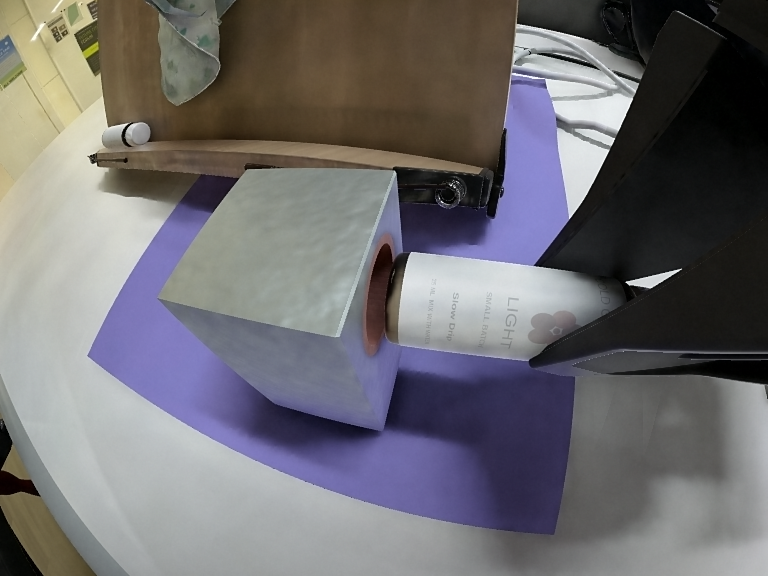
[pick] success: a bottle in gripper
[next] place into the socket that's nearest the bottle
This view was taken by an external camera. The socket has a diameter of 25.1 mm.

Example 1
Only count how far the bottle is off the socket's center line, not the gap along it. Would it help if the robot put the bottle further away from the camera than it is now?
No

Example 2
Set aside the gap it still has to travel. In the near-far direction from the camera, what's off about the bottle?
It's too far from the camera.

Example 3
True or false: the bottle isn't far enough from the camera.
False
